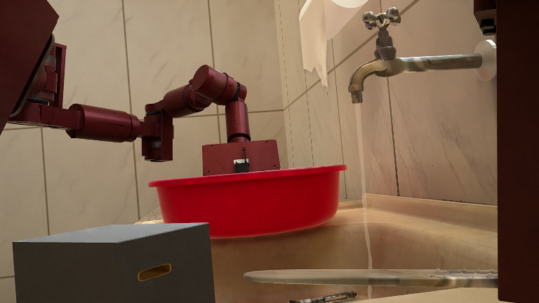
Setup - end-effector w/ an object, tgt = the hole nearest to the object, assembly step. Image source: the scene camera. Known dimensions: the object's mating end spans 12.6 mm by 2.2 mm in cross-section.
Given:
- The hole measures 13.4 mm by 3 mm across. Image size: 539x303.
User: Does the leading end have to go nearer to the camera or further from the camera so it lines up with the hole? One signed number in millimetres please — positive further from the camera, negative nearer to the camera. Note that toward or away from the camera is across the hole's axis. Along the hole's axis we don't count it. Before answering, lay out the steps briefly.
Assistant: Leading end at (245, 275), hole at (155, 272)
Gap along the axis ≈ 31.9 mm
Pushed straight in, it lands at (167, 271)
Its miss has a component of 12.0 px further from the camera
Scale that way ≈ 2.19 px/mm
Offset = 12.0 / 2.19 = 5.5 mm
So: -5.5
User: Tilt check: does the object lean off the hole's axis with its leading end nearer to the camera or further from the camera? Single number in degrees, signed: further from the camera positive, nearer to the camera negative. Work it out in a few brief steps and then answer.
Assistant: Leading end at (245, 275)
50 mm back along its center line: (414, 277)
If it were straight, that would be at (411, 283)
The difference has a component of 3.2 px further from the camera
At about 1.26 px/mm, that's 3.2 / 1.26 = 2.5 mm
Its back end leans asin(2.5 / 50) = 3° that way, so its leading end points nearer to the camera
So: -3
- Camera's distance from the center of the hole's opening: 16.9 cm
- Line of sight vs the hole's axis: 44 degrees
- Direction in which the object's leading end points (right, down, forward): [-0.87, 0.11, 0.49]
